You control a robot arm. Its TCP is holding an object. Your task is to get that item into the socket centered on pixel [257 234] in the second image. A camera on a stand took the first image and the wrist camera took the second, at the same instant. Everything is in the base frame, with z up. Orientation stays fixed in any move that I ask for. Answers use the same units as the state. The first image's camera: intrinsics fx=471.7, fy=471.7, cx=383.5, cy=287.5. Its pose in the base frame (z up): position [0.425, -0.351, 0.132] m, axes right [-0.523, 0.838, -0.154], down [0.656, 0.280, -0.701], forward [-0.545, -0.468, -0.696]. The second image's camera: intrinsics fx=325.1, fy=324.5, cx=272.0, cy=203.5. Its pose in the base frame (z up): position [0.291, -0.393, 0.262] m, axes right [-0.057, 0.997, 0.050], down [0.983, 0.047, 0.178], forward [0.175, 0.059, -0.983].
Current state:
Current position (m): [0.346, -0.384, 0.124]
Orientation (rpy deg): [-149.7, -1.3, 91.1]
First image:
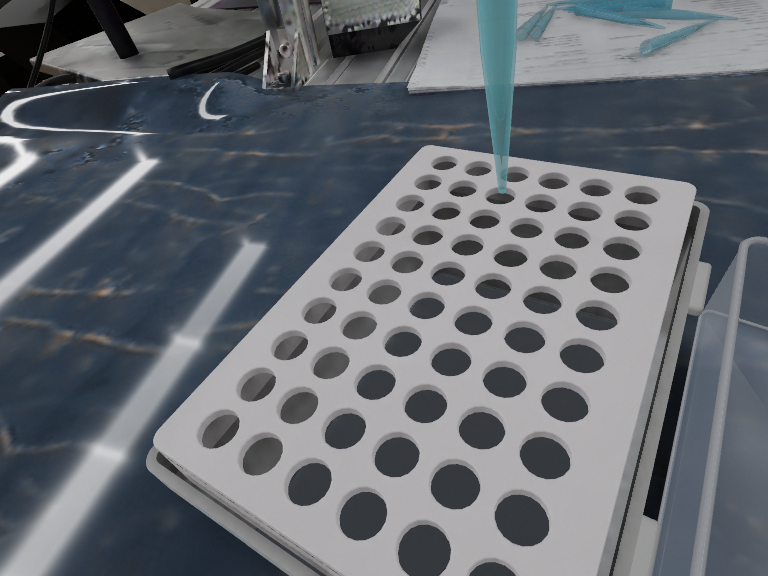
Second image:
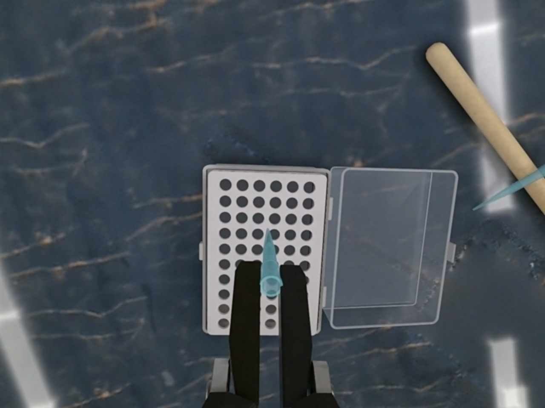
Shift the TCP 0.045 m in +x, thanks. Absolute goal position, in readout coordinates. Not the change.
[0.391, -0.384, 0.124]
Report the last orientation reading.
[-149.7, -1.3, 91.1]
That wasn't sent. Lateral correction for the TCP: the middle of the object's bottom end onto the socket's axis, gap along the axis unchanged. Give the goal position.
[0.353, -0.390, 0.124]
